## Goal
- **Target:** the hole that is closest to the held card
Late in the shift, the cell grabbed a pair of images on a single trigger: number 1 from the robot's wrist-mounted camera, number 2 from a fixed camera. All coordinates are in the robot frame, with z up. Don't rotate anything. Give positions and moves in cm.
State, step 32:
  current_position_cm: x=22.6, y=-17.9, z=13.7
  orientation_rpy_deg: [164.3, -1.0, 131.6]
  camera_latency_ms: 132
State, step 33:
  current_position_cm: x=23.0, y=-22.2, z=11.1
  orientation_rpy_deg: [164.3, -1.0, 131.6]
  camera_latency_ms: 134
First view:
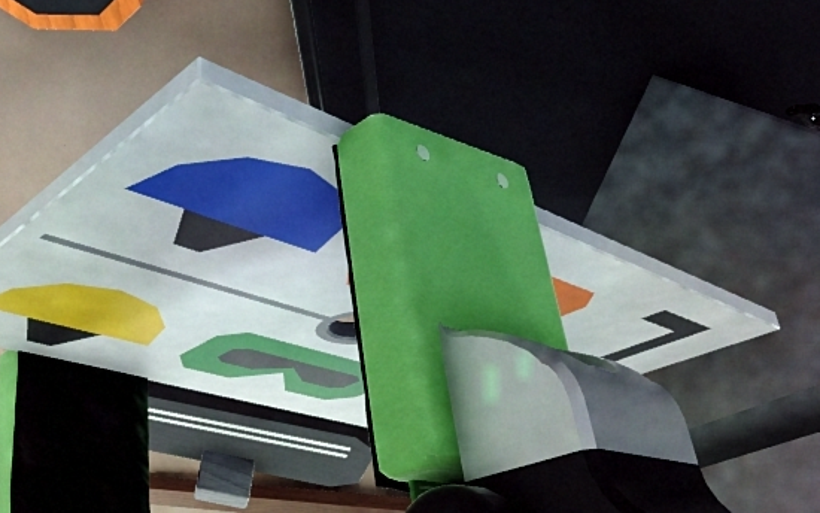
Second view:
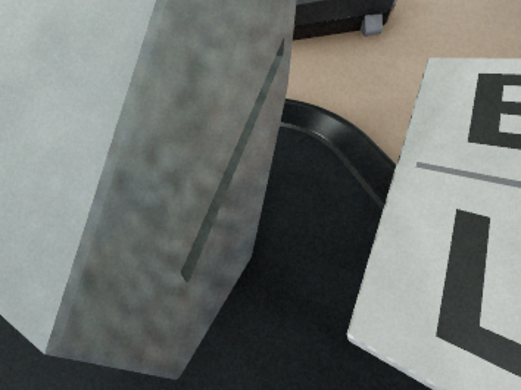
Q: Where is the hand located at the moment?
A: x=23.0, y=-22.2, z=11.1

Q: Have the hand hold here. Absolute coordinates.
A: x=23.0, y=-22.2, z=11.1
